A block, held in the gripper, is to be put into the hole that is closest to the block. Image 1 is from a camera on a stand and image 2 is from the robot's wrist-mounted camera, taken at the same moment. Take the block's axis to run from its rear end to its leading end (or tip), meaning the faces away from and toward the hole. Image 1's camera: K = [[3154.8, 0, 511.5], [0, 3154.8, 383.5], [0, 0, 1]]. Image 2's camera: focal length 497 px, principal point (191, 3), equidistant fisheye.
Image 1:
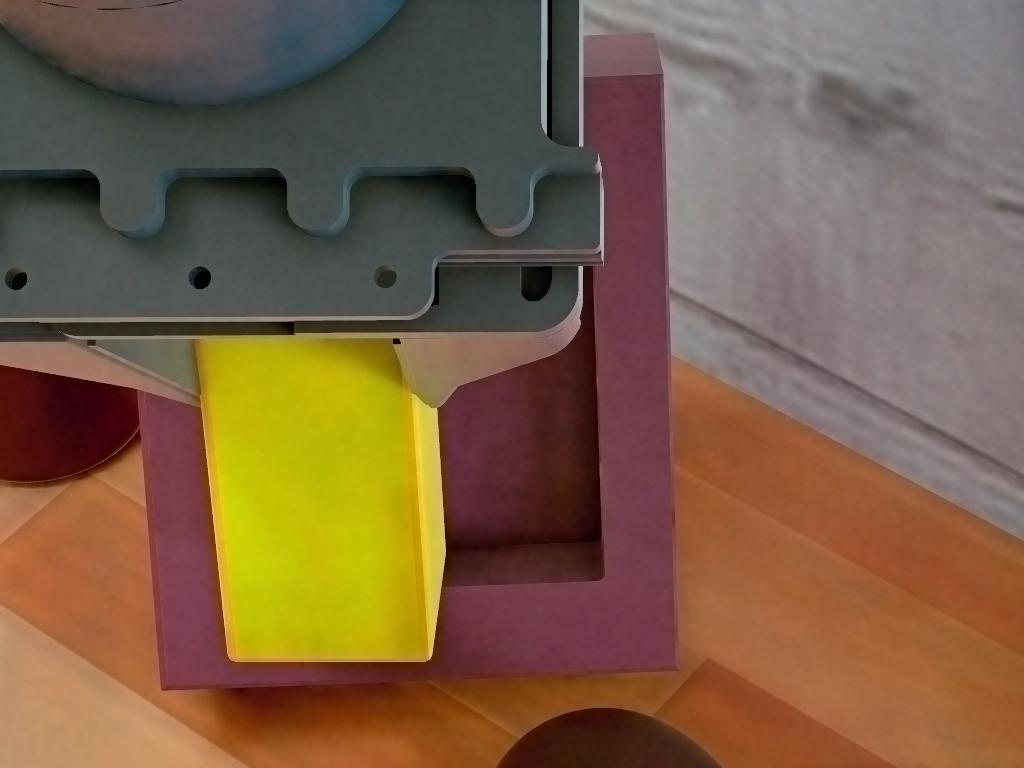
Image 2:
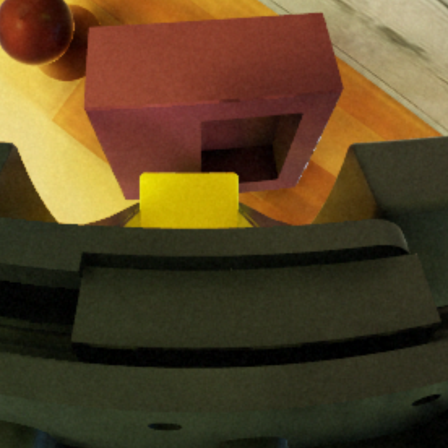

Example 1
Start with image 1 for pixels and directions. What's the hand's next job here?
Swing the block's rear end 2 degrees right and 14 degrees toward the camera, pivoting on its leading end. Move the block 21.5 mm right and 1.5 mm away from the camera. Then slide it straight in.
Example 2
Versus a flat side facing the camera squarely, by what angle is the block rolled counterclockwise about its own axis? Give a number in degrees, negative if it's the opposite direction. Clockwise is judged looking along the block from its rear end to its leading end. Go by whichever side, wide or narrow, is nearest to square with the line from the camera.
14
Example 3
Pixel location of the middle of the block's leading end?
(335, 378)
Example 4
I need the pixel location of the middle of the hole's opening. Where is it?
(485, 380)
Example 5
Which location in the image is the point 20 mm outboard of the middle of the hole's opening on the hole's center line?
(484, 423)
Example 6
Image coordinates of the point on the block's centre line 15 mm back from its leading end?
(324, 434)
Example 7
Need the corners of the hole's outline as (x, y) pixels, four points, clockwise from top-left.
(360, 171), (591, 161), (605, 580), (383, 589)
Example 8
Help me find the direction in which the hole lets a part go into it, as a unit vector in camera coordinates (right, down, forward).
[0.00, -0.30, 0.95]
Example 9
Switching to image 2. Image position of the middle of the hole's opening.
(245, 155)
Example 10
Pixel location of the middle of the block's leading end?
(190, 182)
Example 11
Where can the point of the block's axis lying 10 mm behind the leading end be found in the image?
(189, 210)
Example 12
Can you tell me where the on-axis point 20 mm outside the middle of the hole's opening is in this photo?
(251, 206)
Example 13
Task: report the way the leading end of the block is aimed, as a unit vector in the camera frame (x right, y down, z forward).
[0.00, -0.90, 0.45]
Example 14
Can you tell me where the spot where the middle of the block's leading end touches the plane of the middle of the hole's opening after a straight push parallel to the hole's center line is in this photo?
(188, 155)
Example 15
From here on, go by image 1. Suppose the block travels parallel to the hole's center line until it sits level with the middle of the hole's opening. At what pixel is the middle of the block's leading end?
(339, 356)
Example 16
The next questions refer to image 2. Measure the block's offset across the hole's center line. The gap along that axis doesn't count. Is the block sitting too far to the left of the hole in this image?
Yes
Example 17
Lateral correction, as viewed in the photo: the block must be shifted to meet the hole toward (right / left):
Right
